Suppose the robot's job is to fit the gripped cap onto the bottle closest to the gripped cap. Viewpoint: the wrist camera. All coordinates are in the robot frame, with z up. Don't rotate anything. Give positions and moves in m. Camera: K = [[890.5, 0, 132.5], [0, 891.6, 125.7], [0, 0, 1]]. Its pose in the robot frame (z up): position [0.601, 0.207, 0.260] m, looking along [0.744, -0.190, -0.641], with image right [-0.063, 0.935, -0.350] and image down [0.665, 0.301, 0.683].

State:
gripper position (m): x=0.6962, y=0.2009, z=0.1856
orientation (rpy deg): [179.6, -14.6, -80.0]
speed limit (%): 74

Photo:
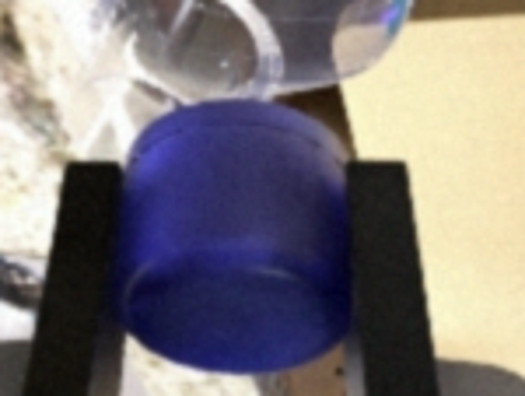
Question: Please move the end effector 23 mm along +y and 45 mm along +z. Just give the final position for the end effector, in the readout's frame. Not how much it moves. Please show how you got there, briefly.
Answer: Now at x=0.6962, y=0.2009, z=0.1856
Move by x=0.0000, y=0.0230, z=0.0450
x: 0.6962 + 0.0000 = 0.6962
y: 0.2009 + 0.0230 = 0.2239
z: 0.1856 + 0.0450 = 0.2306
=> x=0.6962, y=0.2239, z=0.2306

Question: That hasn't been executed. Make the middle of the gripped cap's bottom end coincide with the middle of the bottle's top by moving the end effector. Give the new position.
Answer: x=0.7000, y=0.1852, z=0.1808
